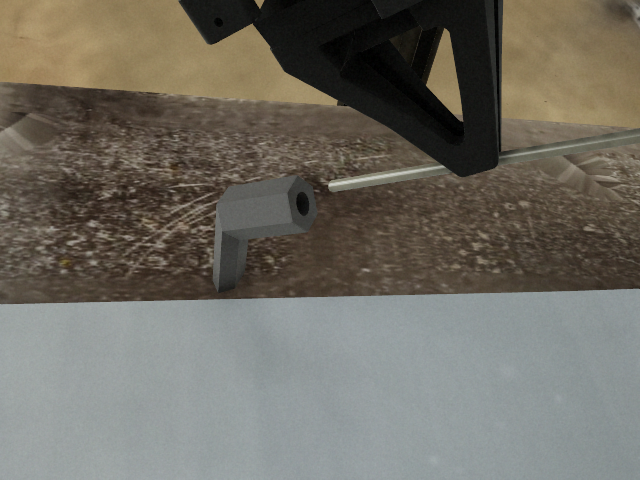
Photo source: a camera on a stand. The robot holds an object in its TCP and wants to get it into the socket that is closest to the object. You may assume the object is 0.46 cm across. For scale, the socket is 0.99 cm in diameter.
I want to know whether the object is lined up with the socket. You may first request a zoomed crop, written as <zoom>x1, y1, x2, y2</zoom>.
<zoom>240, 130, 380, 270</zoom>
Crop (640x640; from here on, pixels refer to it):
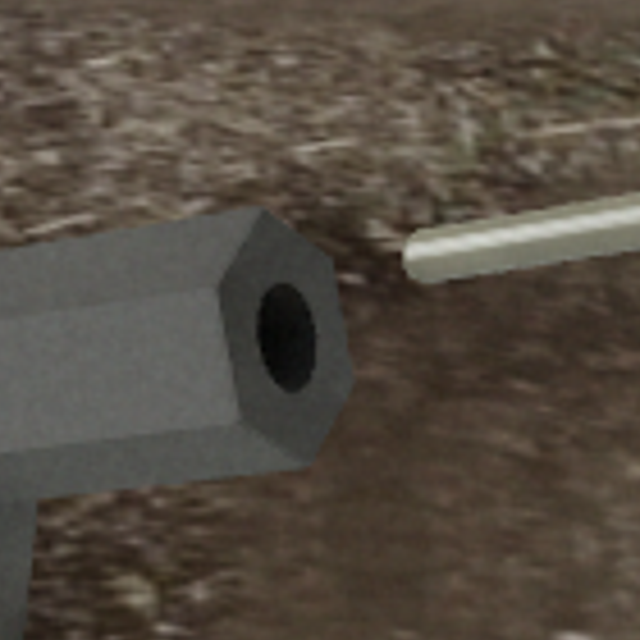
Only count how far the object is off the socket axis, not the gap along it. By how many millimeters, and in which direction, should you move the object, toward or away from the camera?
2.6 mm toward the camera
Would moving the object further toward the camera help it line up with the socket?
Yes
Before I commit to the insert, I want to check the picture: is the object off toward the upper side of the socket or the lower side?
It's off toward the upper side in the picture.
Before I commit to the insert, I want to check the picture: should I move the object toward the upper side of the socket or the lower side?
Move it toward the lower side in the picture.
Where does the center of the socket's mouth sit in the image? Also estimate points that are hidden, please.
(287, 337)
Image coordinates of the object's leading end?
(412, 258)
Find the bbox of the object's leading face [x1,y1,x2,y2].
[399, 232, 424, 284]
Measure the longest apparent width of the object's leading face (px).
52 px
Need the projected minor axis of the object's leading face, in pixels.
25 px
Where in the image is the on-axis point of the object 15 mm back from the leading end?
(566, 233)
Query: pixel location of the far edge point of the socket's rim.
(316, 332)
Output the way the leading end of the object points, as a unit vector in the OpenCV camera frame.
[-0.86, 0.10, 0.50]
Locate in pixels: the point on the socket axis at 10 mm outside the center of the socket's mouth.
(385, 323)
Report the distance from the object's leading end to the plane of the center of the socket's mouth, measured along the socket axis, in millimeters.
12.1 mm
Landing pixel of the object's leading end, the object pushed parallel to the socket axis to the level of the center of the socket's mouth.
(294, 276)
